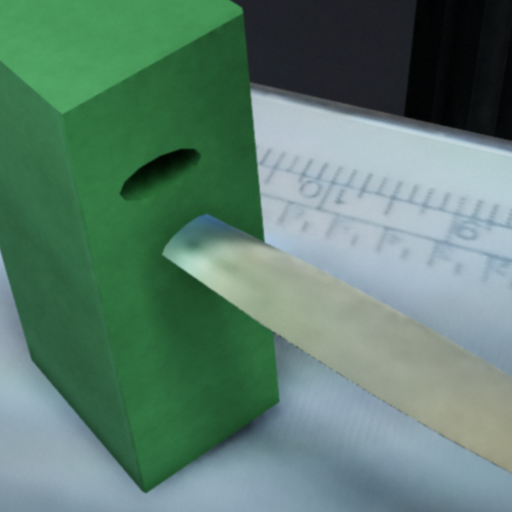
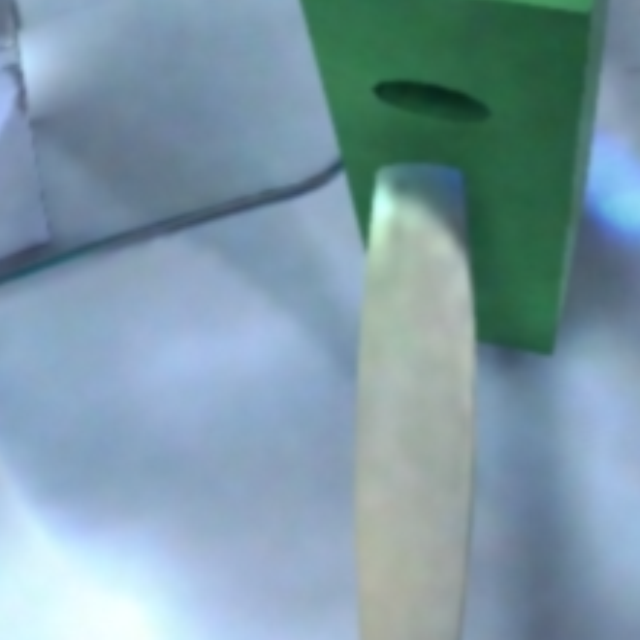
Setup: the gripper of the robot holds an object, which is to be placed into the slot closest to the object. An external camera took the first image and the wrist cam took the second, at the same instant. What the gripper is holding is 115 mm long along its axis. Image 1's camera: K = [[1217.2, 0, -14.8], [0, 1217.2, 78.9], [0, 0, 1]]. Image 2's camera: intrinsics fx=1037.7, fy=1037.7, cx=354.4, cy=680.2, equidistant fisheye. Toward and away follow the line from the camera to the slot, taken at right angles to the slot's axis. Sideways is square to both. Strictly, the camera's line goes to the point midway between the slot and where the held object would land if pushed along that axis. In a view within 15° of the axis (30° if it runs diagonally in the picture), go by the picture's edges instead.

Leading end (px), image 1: (186, 235)
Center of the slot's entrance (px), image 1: (160, 174)
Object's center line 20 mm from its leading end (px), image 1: (307, 307)
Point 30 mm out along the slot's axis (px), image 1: (313, 303)
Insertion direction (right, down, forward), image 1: [-0.50, -0.45, 0.74]
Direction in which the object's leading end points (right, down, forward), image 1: [-0.66, -0.37, 0.65]
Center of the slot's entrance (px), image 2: (431, 101)
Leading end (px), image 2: (420, 172)
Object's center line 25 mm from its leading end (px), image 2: (416, 366)
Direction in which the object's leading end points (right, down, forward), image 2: [0.03, -1.00, 0.07]
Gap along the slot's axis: 5.3 mm
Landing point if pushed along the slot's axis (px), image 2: (429, 137)
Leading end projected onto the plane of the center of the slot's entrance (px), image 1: (162, 214)

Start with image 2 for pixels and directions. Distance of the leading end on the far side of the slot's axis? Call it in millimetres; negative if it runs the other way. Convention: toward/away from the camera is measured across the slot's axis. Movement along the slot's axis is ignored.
7.3

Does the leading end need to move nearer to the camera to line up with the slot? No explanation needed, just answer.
Yes

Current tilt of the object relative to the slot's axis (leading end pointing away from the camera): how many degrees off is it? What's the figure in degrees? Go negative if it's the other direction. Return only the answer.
1

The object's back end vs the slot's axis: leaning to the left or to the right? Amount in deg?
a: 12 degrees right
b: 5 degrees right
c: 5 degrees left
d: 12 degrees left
a

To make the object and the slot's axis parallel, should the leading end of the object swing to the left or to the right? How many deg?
12 degrees right
